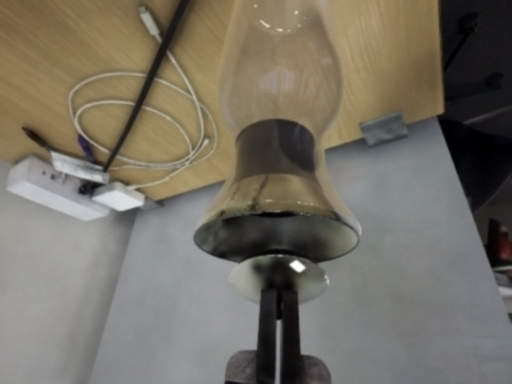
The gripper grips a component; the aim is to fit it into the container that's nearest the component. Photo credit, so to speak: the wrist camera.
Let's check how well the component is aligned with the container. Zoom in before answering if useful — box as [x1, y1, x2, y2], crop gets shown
[120, 80, 400, 360]
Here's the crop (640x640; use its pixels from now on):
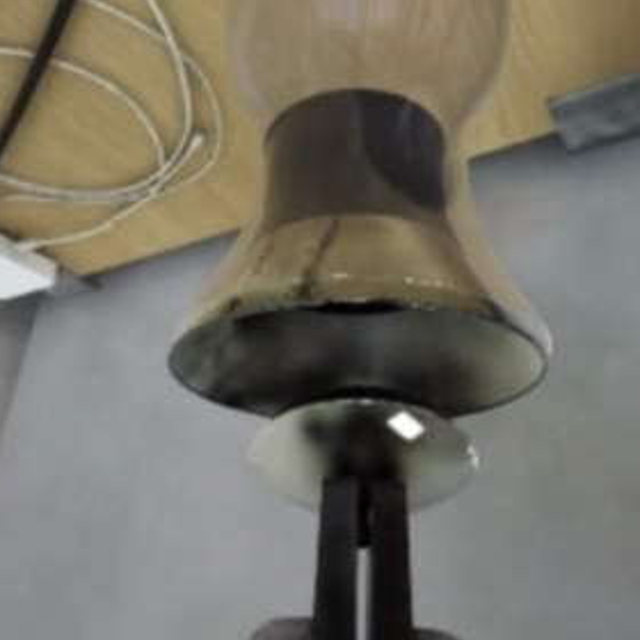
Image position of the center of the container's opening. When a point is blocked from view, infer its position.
(356, 376)
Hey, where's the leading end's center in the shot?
(360, 438)
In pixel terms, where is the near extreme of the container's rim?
(356, 301)
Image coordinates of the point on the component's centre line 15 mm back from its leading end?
(361, 499)
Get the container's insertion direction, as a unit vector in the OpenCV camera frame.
[0.05, -0.87, 0.49]
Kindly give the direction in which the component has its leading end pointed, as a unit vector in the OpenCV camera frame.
[0.05, -0.67, 0.74]
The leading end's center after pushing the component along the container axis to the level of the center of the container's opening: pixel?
(361, 394)
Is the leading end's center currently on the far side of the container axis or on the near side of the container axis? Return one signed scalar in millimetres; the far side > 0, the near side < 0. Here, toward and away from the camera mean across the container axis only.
13
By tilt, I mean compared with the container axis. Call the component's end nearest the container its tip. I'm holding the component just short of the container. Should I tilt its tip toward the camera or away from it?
Toward the camera.
